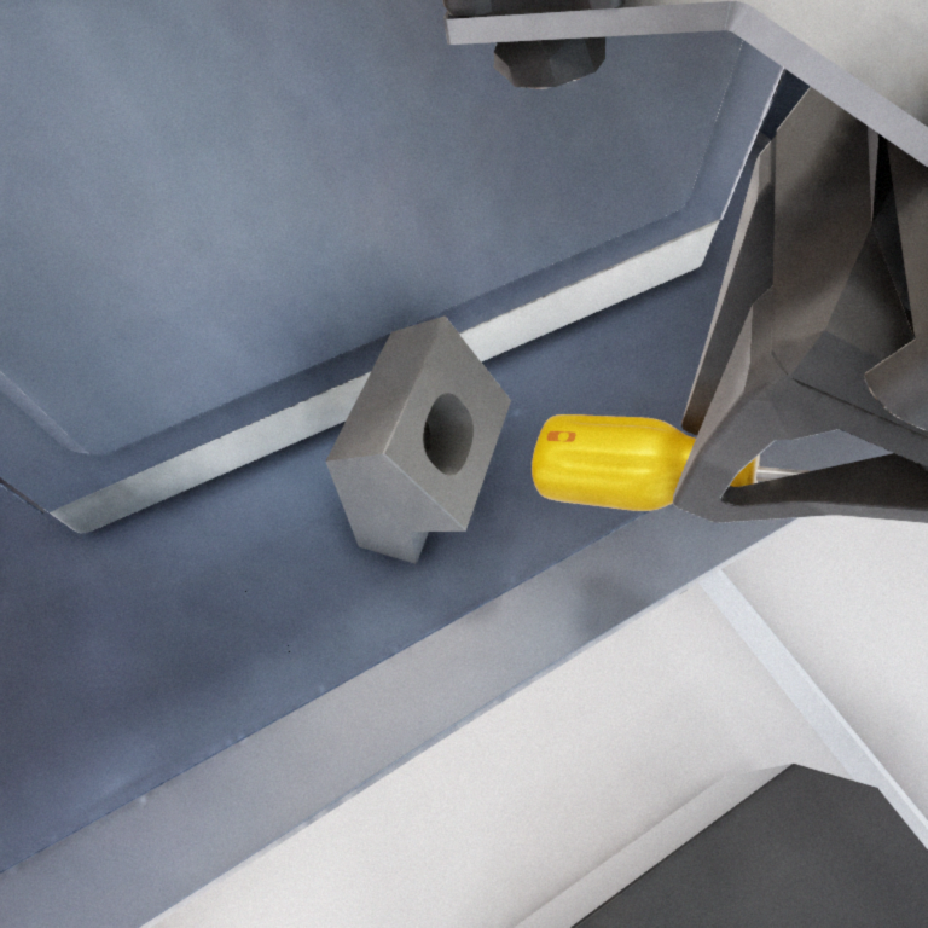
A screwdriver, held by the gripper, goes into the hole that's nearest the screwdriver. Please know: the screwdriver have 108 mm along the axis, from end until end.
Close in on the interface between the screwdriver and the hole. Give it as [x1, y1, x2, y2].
[280, 150, 770, 640]
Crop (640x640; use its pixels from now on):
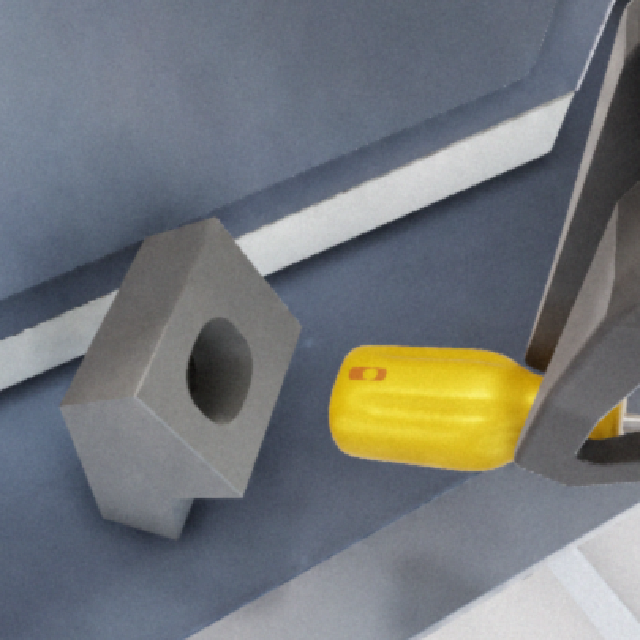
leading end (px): (344, 399)
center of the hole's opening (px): (221, 370)
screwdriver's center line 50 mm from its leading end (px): (558, 417)
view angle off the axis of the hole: 51°
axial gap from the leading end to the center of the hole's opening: 31 mm
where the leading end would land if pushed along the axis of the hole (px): (245, 409)
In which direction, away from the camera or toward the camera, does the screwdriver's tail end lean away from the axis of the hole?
away
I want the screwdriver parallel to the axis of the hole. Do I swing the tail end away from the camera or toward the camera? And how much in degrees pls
toward, 8°
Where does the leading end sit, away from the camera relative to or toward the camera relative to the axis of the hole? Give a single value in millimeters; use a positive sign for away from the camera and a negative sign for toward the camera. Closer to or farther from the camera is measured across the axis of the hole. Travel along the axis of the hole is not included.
8
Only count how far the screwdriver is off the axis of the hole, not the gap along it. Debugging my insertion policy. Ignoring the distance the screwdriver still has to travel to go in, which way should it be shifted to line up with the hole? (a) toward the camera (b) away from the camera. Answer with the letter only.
a
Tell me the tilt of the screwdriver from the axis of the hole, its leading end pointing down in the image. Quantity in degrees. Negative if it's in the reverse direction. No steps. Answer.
-10
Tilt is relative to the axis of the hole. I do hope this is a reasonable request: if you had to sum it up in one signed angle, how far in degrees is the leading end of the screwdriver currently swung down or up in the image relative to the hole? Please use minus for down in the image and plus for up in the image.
+10°
